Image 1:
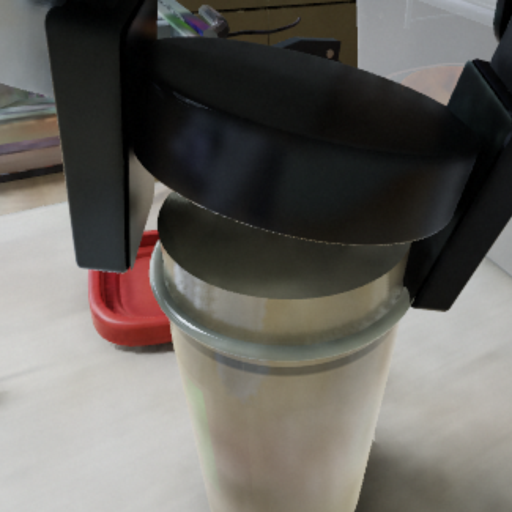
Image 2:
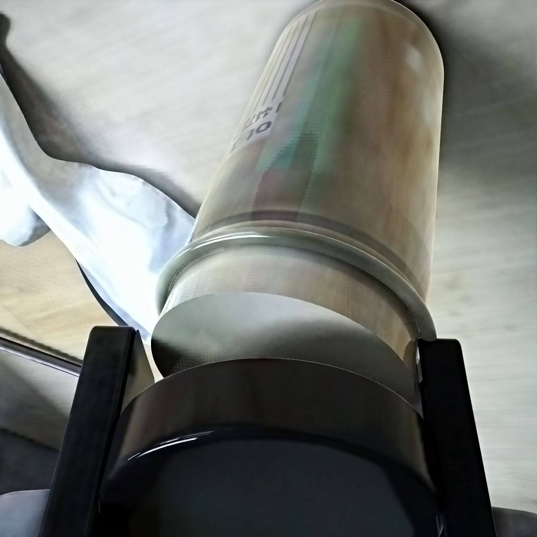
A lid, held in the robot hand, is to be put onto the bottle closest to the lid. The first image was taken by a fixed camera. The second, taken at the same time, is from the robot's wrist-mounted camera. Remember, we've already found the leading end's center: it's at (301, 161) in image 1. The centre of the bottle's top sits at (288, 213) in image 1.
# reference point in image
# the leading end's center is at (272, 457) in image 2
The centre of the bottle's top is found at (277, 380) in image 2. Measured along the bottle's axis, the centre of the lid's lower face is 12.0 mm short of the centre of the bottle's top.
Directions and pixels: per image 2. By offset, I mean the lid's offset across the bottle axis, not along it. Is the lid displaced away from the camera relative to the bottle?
Yes
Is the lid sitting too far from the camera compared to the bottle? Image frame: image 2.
Yes
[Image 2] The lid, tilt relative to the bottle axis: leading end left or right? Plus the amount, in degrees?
10.0 degrees left
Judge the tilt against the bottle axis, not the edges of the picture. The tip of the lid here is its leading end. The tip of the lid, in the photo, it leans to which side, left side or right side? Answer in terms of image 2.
left
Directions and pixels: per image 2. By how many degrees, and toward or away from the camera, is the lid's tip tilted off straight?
7.1 degrees, away from the camera.
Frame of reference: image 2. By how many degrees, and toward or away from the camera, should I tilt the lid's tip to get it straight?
7.1 degrees, toward the camera.
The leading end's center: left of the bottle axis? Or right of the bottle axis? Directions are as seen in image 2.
Right
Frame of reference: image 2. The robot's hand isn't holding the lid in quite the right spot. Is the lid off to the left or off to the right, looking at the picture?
It's off to the right.
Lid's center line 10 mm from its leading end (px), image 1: (315, 96)
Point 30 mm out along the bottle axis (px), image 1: (290, 28)
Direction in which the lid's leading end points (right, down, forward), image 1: [-0.24, 0.80, 0.55]
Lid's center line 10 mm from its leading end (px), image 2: (269, 519)
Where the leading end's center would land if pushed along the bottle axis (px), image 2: (287, 393)
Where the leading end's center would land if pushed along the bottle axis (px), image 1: (299, 223)
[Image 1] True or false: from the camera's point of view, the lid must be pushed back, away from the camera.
True
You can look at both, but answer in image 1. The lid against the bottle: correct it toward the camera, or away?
away
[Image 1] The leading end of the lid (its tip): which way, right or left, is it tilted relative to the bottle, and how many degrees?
Left, 10.4°
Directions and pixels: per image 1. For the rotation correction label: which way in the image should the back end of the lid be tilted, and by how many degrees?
Left, 10.4°
